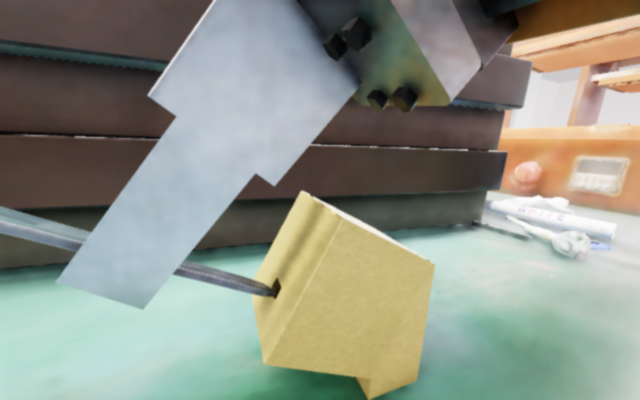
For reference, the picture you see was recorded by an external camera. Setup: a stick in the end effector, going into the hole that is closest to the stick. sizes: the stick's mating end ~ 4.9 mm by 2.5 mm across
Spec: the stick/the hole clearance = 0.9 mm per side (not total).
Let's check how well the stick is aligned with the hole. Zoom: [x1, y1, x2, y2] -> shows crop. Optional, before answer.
[160, 200, 310, 350]
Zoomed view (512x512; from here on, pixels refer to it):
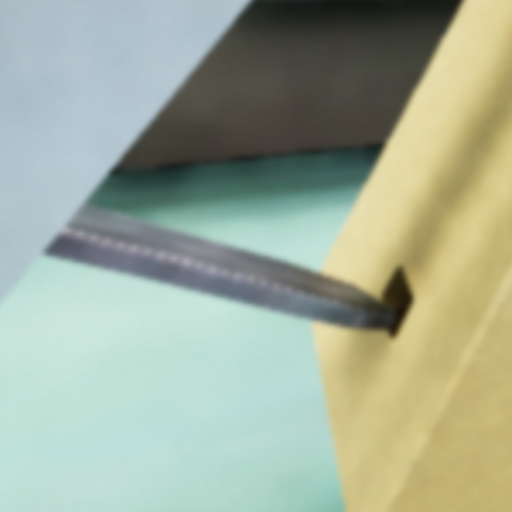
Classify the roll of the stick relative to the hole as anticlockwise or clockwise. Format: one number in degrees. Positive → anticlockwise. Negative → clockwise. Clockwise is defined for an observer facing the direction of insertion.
-1
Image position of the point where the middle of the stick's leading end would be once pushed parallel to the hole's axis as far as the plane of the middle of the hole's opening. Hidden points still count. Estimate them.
(392, 318)
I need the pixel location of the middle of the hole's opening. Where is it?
(396, 300)
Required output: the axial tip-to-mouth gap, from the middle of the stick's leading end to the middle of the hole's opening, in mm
0
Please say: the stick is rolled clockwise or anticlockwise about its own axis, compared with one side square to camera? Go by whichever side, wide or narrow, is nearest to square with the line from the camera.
Clockwise
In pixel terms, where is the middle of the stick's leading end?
(391, 318)
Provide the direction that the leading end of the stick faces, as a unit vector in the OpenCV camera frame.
[0.80, 0.41, 0.43]
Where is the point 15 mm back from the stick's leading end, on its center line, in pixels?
(229, 275)
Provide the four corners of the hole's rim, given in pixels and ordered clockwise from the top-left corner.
(399, 261), (415, 301), (392, 343), (378, 300)
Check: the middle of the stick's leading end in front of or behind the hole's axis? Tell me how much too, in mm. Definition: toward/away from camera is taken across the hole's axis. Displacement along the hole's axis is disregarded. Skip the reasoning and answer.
0 mm
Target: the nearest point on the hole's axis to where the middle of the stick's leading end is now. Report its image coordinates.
(395, 300)
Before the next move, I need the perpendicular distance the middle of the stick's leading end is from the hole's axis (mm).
2
